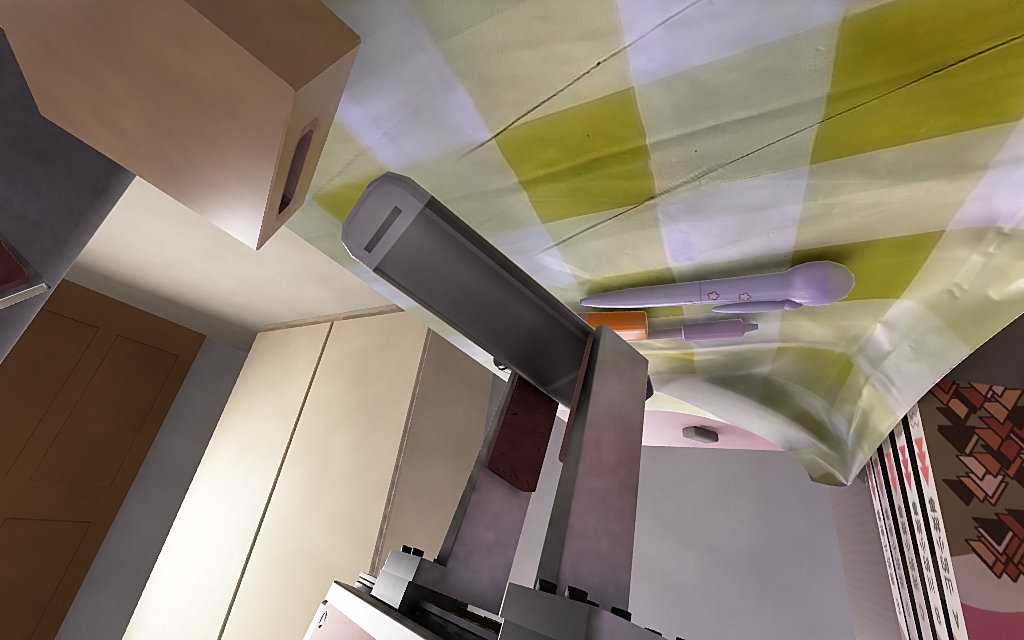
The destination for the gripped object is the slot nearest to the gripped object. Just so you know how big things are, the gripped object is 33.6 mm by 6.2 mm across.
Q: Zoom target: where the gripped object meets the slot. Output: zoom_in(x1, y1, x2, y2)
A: zoom_in(120, 0, 560, 440)
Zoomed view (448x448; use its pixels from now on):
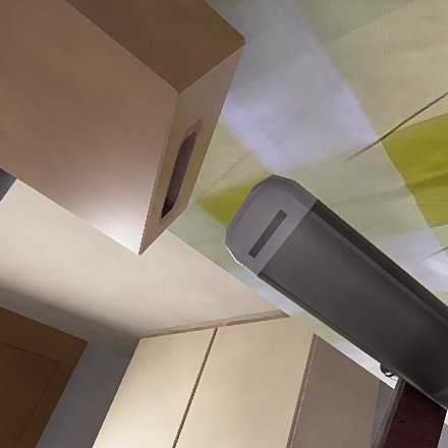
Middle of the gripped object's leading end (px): (241, 206)
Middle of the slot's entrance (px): (177, 178)
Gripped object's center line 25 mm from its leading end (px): (315, 263)
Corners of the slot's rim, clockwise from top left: (180, 142), (199, 126), (174, 206), (159, 221)
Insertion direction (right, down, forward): [-0.75, -0.56, -0.35]
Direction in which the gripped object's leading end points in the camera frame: [-0.74, -0.57, -0.35]
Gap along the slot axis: 15.3 mm
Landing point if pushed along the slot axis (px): (189, 168)
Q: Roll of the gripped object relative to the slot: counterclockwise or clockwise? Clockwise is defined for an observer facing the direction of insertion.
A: Clockwise
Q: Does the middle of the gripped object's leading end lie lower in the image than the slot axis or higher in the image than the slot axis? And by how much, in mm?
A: 4.1 mm higher
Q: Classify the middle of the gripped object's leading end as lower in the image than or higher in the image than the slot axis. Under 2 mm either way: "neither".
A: Higher
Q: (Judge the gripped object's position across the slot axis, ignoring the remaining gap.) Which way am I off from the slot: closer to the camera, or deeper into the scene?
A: Deeper into the scene.
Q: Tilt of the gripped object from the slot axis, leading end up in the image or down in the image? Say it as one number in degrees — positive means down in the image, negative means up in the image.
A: -1
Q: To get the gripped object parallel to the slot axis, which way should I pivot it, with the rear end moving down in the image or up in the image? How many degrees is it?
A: 1° up
